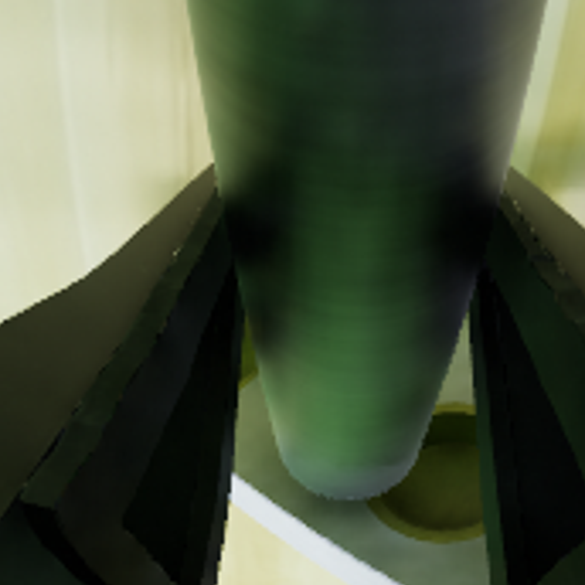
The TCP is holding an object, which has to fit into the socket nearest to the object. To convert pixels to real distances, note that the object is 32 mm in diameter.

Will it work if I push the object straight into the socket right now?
Not yet. Tilt the object's rear end 7 degrees left and 16 degrees to the far side, pivoting on its leading end. Shift the object 0.0202 m right and 0.0100 m to the near side. Then push it straight in.

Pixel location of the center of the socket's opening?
(447, 468)

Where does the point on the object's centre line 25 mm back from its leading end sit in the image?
(351, 398)

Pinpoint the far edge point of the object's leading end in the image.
(343, 374)

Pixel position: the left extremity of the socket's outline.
(373, 481)

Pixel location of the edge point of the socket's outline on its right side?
(520, 452)

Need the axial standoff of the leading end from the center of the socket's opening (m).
0.0063

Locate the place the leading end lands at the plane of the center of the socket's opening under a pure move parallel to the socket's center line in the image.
(352, 449)
